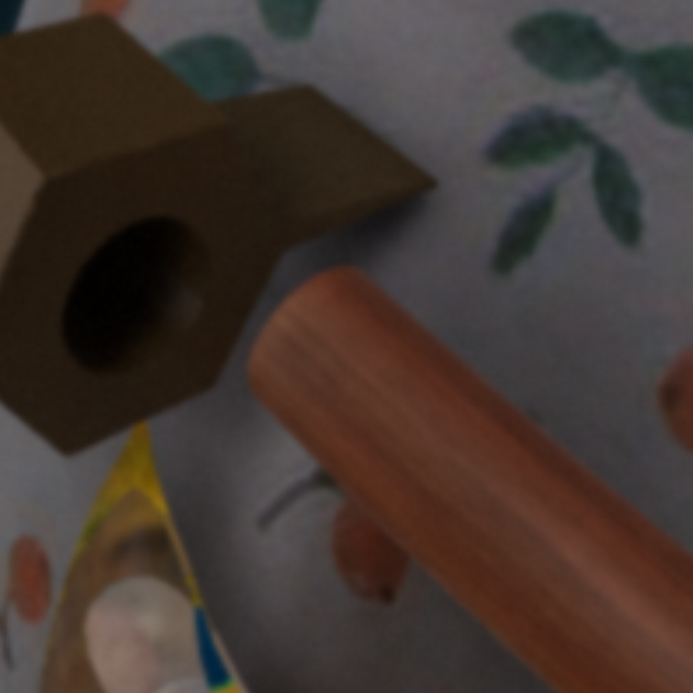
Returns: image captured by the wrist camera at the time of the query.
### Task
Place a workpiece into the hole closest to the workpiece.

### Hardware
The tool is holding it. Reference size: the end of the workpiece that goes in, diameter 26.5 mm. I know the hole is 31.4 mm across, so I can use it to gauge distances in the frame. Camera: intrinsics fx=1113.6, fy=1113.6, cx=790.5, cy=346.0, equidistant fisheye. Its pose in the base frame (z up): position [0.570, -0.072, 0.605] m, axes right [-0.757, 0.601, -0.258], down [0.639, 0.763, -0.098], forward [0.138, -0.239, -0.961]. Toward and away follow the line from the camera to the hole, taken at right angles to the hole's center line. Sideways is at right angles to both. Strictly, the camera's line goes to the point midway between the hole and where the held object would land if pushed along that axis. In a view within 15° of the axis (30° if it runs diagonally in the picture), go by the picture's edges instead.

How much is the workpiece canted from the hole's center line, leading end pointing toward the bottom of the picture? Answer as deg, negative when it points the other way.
-1

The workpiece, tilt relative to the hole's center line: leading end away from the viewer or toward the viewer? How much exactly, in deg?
7 degrees toward

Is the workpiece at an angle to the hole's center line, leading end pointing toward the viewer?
yes

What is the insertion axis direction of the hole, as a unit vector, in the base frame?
[0.28, -0.96, 0.00]

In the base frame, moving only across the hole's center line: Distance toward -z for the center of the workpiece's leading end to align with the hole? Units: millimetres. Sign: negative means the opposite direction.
-4

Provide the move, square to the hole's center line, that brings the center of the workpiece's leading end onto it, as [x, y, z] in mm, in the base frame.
[15.3, 4.5, 3.6]

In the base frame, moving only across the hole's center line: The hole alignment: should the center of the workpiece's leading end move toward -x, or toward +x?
+x

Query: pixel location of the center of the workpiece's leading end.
(310, 332)

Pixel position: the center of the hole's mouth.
(138, 297)

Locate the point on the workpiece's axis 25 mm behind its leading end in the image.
(418, 435)

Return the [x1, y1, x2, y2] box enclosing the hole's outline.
[62, 217, 210, 373]

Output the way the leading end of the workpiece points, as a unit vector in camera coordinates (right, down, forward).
[-0.78, -0.61, 0.15]

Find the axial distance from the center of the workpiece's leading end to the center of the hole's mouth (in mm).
35

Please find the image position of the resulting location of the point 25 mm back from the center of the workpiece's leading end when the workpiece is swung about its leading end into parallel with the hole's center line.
(414, 427)

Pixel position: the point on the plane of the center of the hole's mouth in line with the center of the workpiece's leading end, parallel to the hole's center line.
(194, 221)

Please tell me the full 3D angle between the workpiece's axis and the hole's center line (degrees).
8
